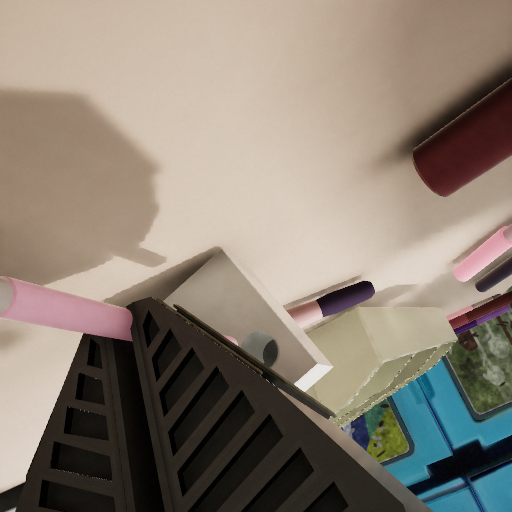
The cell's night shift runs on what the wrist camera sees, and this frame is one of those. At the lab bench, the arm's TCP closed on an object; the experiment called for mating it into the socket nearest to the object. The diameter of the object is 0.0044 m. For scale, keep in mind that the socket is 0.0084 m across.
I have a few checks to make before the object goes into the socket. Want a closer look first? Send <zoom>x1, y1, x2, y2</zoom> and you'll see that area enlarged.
<zoom>180, 290, 300, 410</zoom>
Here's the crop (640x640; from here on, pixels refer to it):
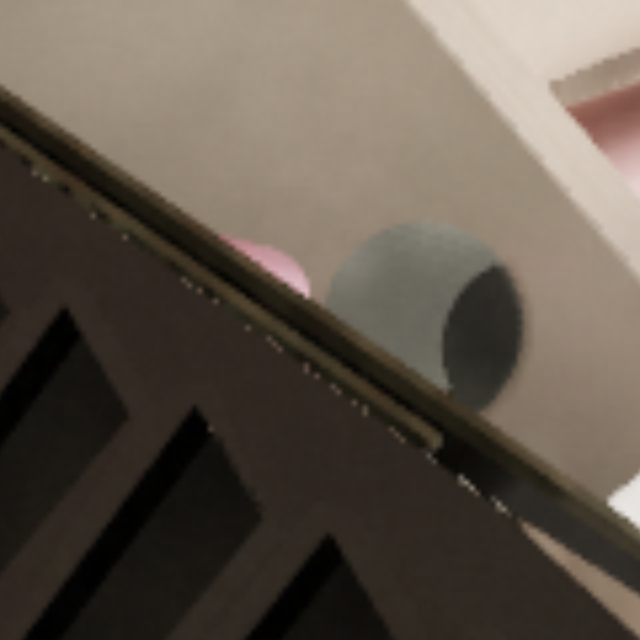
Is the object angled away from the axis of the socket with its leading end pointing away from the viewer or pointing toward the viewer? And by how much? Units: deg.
Hard to tell from this view: somewhere between 26.0° toward and 20.0° away. A closer look or another angle would help.
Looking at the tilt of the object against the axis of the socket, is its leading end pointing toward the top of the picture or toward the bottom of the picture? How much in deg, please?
Unclear from this view: somewhere between 10.0° up and 36.0° down. I'd look again from closer, or from another side.
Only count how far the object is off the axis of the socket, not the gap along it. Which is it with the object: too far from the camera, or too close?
Too far from the camera, 4.8 mm.
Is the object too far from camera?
Yes
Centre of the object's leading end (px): (264, 305)
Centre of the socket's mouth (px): (421, 325)
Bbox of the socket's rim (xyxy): [321, 221, 523, 432]
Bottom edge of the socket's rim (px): (401, 430)
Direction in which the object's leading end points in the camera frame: [0.34, 0.24, 0.91]
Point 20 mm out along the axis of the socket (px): (277, 297)
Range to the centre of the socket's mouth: 12.0 cm
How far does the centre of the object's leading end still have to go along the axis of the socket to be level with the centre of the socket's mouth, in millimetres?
Hard to tell from nearly end-on: roughly 0 to 10 mm. A side view would settle it.
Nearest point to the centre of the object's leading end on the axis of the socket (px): (384, 318)
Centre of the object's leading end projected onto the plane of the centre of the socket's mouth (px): (307, 313)
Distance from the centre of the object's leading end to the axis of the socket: 4.8 mm
